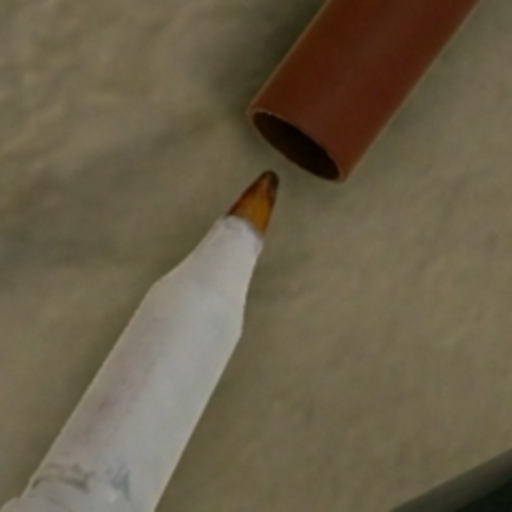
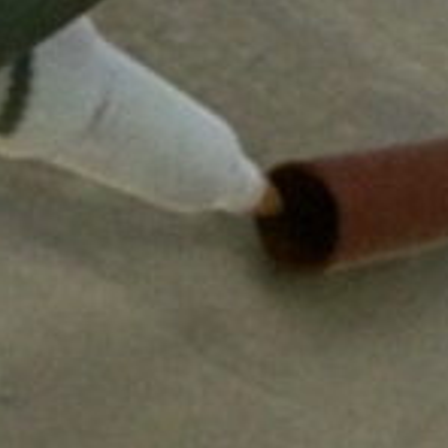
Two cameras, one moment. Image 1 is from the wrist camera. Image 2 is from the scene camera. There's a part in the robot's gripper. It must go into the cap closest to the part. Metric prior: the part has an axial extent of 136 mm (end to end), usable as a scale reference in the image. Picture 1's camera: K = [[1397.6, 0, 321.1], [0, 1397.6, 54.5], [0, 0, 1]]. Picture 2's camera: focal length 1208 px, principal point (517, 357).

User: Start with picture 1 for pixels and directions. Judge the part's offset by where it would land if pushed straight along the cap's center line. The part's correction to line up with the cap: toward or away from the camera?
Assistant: Away

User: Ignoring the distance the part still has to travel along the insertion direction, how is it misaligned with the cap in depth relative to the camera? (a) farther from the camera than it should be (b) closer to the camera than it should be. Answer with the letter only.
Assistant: b

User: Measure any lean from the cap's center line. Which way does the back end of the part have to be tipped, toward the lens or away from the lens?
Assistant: Away from the lens

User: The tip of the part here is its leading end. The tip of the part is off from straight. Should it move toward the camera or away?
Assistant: toward

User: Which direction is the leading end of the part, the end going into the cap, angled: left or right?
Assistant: left
